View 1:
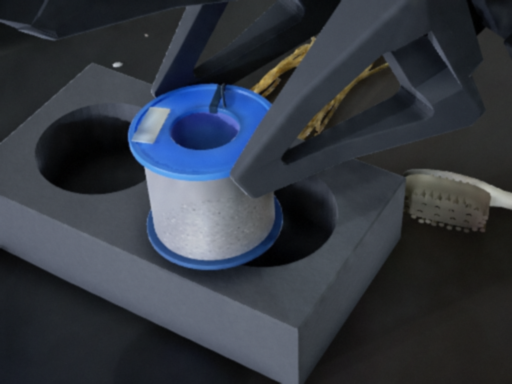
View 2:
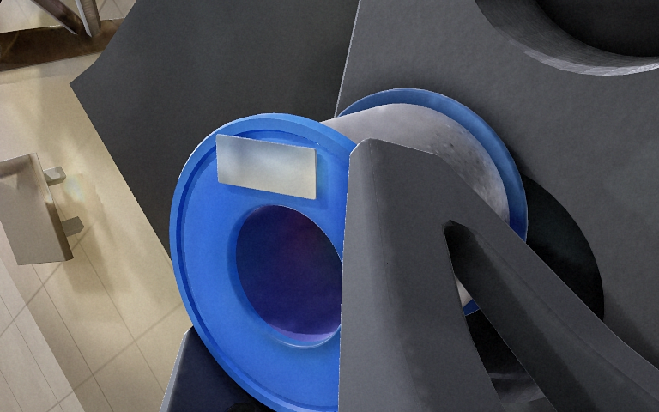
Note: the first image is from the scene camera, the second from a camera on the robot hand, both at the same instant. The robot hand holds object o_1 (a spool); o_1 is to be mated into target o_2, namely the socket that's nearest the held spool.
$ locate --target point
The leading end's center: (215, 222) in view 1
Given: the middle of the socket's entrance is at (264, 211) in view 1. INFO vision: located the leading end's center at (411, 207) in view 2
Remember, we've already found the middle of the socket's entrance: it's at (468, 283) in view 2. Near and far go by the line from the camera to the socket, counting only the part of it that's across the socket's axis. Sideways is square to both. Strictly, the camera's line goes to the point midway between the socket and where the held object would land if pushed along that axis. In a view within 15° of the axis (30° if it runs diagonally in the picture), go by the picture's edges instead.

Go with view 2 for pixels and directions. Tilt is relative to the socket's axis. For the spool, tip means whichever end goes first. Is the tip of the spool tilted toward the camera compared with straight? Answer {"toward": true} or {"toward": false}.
{"toward": false}

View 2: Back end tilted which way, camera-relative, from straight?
Toward the camera.
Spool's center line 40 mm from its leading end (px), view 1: (204, 130)
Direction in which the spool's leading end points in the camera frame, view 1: [0.06, 0.76, 0.65]
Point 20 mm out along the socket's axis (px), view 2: (416, 324)
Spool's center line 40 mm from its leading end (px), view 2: (288, 274)
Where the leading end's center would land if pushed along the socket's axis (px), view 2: (419, 203)
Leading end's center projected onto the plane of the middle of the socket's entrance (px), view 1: (215, 228)
